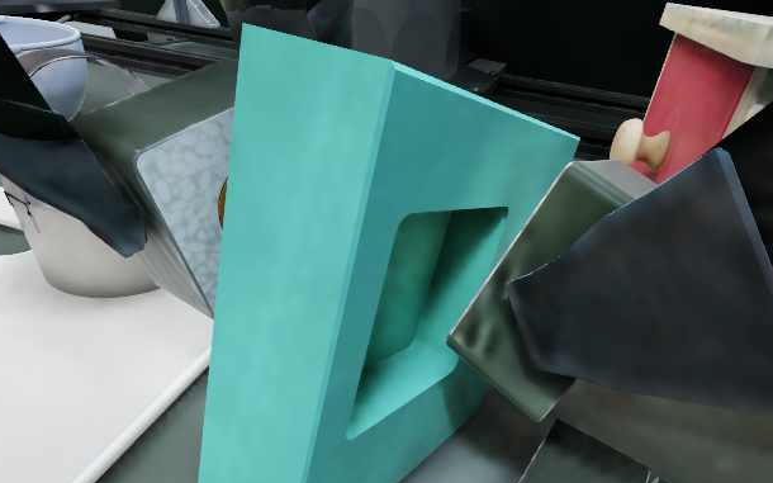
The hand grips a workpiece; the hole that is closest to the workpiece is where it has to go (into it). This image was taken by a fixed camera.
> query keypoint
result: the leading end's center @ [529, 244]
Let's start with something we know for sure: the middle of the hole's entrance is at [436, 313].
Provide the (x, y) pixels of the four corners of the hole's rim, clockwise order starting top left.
[400, 212], [511, 206], [455, 370], [343, 445]
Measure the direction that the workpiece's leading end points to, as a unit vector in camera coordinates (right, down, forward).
[-0.75, -0.61, 0.26]
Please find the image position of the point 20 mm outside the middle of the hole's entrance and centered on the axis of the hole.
[533, 363]
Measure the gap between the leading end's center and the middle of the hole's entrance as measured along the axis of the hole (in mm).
8 mm
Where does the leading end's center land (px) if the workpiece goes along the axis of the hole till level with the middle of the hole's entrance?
[491, 229]
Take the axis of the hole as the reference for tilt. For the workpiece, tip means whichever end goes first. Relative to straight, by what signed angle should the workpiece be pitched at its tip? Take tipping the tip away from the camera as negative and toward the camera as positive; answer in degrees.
-7°
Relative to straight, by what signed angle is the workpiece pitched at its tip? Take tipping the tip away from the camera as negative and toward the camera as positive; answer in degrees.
+7°
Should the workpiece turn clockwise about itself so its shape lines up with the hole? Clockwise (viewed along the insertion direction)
yes
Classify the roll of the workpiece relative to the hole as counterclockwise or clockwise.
counterclockwise
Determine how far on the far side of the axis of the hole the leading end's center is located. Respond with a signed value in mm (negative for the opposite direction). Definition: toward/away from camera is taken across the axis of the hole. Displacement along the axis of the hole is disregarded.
8
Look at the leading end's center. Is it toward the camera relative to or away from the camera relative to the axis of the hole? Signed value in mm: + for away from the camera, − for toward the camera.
8
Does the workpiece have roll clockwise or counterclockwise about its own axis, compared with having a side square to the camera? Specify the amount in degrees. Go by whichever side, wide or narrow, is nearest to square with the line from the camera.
counterclockwise, 18 degrees
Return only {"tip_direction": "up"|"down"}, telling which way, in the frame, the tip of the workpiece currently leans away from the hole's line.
{"tip_direction": "up"}
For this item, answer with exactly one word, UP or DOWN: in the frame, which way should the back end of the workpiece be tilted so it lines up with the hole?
UP
